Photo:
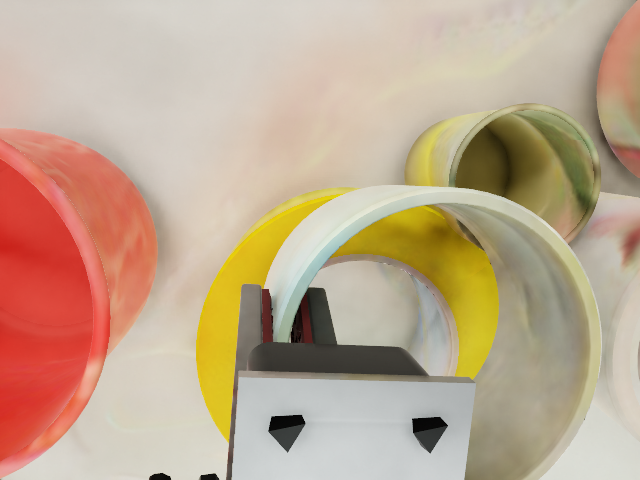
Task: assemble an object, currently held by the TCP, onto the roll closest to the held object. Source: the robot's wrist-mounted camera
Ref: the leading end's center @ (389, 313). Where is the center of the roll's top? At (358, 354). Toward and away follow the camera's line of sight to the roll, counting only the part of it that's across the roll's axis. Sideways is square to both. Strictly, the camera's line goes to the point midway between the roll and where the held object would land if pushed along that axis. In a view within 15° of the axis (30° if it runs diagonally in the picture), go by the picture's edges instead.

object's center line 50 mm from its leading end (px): (439, 357)
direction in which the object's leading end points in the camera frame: [-0.15, -0.11, 0.98]
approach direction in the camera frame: [-0.07, -0.17, 0.98]
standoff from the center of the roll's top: 32.9 mm
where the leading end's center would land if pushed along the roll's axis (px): (373, 290)
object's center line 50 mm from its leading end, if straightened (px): (425, 368)
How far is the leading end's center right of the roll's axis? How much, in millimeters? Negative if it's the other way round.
17.4
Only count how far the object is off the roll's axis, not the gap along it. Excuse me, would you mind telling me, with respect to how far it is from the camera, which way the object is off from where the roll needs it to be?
Too near the camera
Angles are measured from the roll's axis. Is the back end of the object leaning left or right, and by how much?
Right, 5°
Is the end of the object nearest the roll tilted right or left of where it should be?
left
